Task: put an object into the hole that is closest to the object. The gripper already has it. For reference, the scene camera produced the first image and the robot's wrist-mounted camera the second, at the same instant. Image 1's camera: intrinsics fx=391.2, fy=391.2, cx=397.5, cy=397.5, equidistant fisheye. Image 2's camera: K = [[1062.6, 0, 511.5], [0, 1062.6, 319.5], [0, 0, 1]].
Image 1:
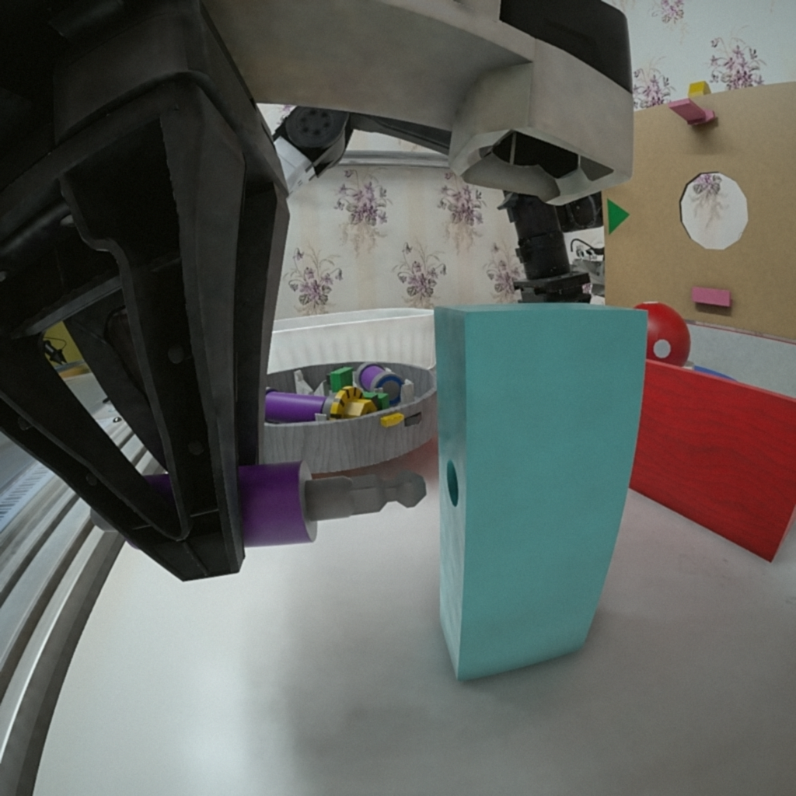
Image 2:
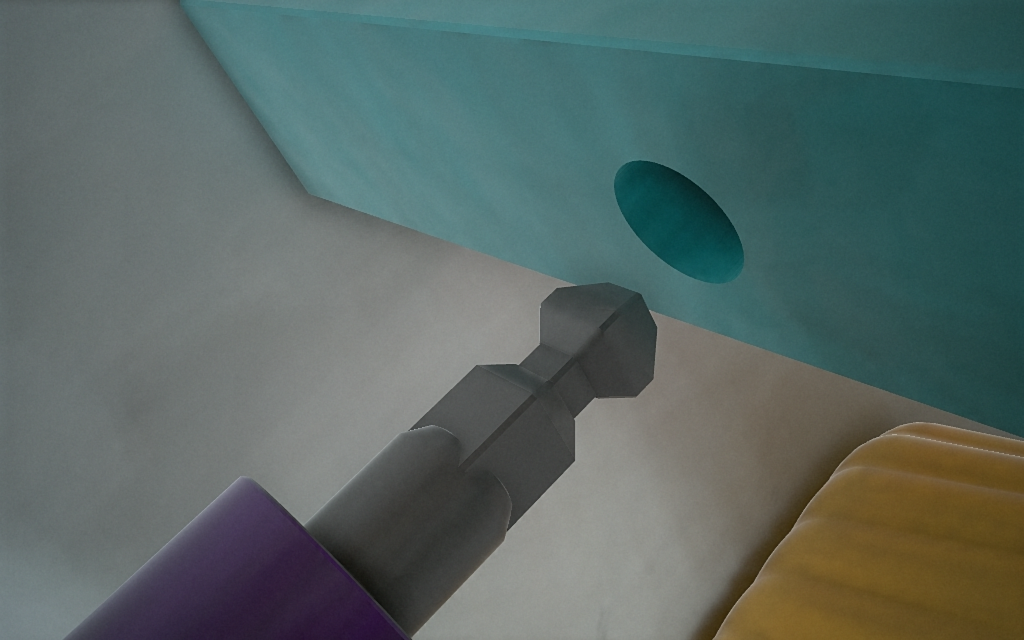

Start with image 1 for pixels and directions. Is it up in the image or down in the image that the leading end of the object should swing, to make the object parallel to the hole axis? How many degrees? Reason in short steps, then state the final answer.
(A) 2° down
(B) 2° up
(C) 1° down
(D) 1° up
Leading end at [425, 485]
50 mm back along its center line: [203, 509]
If it were straight, that would be at [200, 502]
The difference has a component of 7.4 px down in the image
At about 4.44 px/mm, that's 7.4 / 4.44 = 1.7 mm
Its rear end leans asin(1.7 / 50) = 2° that way, so its leading end points up in the image
=> A

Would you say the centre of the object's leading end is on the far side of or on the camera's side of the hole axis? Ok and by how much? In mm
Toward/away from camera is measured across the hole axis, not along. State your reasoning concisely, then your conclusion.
Image 1: leading end at [425, 485], hole at [452, 483]
Image 2: leading end at [634, 303], hole at [676, 223]
Let g be the gap along the axis, d the offset away from image 1's camera, and s the offset downward in image 1
s ≈ -0.1 mm
In image 1 it looks 5.8 mm out along the axis: 0.98 g + 0.21 d = 5.8
In image 2 it looks 1.5 mm across the axis (right is positive): -0.97 d - 0.23 s = 1.5
Solving: g = 6.2 mm, d = -1.5 mm
=> 1.5 mm to the camera's side

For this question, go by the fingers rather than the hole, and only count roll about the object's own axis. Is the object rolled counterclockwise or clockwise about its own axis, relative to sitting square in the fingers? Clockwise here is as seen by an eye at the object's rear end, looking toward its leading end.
Counterclockwise

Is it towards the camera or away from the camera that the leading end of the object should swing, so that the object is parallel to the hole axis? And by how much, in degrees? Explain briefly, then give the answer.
If it were straight, the object would be seen about 82° from end-on
It's seen about 83° from end-on
Its rear end leans 83 - 82 = 1° away from the camera, so its leading end points towards the camera
=> 1° away
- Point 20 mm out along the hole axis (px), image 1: [361, 493]
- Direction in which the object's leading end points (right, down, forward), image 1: [0.99, -0.13, 0.08]
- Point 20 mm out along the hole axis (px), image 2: [477, 437]
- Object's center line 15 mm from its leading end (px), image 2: [473, 464]
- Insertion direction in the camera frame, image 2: [0.66, -0.68, 0.34]
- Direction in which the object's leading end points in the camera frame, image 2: [0.69, -0.66, 0.31]
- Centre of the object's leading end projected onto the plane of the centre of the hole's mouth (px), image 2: [692, 240]
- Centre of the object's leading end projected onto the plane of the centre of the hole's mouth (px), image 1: [453, 482]
